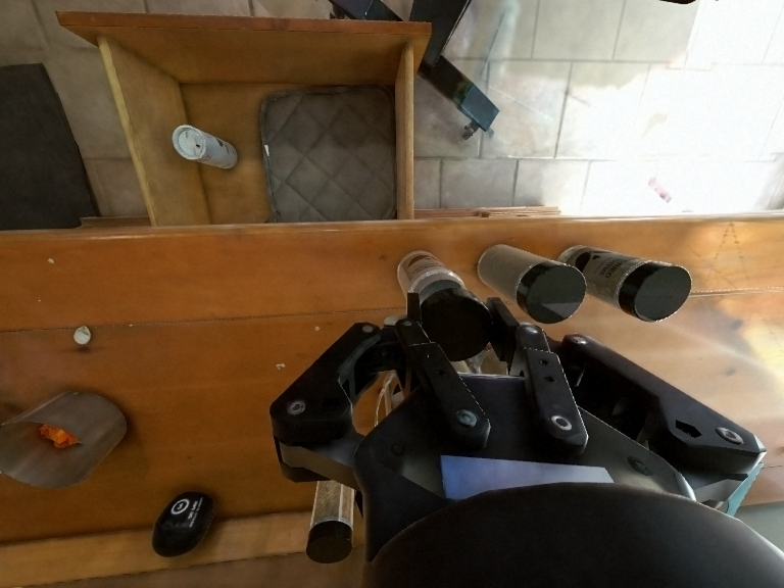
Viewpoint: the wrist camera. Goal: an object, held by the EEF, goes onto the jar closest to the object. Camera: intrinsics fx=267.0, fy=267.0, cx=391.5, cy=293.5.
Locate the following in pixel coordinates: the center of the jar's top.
(442, 305)

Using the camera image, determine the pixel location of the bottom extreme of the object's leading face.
(448, 350)

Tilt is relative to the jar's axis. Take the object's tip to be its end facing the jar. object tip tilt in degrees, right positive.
8.3

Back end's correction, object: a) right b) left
a

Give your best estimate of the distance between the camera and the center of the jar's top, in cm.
18.5 cm

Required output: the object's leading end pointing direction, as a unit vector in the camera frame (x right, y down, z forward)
[0.05, -0.40, 0.91]

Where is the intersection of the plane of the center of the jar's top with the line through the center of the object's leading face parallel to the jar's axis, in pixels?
(443, 308)

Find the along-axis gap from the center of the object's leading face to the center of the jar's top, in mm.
19

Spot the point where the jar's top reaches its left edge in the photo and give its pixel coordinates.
(413, 306)

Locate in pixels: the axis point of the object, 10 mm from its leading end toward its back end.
(454, 329)

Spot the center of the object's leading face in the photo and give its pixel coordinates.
(451, 320)
